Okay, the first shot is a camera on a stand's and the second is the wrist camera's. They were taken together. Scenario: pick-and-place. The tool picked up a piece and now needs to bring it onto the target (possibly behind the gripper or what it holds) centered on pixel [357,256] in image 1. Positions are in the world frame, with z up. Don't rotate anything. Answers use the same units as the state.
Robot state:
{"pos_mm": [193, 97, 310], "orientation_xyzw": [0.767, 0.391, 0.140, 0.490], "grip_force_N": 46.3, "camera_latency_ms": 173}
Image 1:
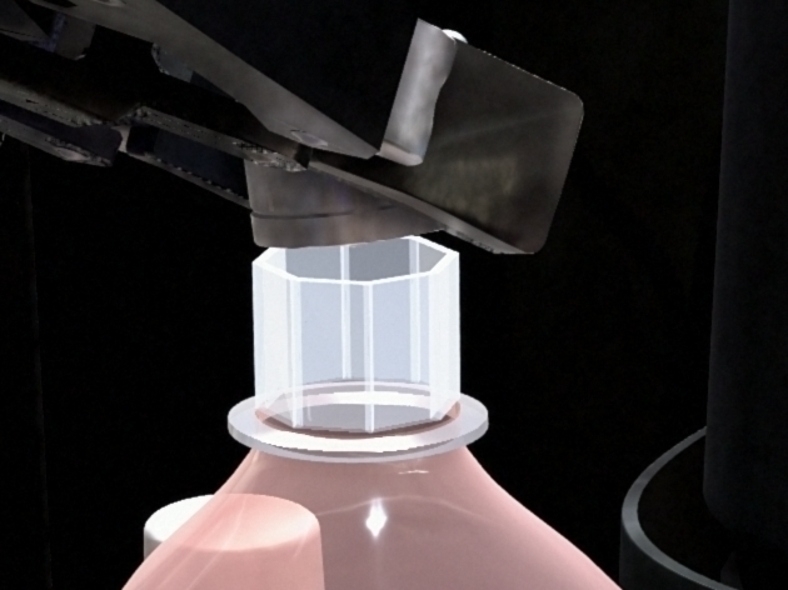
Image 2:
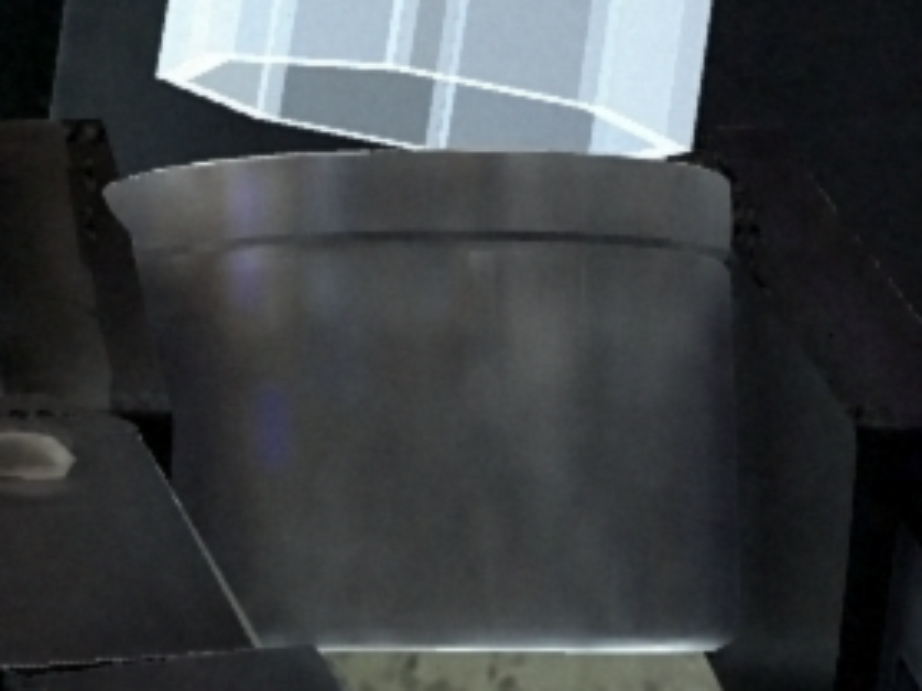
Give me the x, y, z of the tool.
[193, 97, 310]
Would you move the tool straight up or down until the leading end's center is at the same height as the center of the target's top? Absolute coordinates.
[193, 97, 307]
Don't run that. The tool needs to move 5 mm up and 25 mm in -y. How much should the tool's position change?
[0, -25, 5]
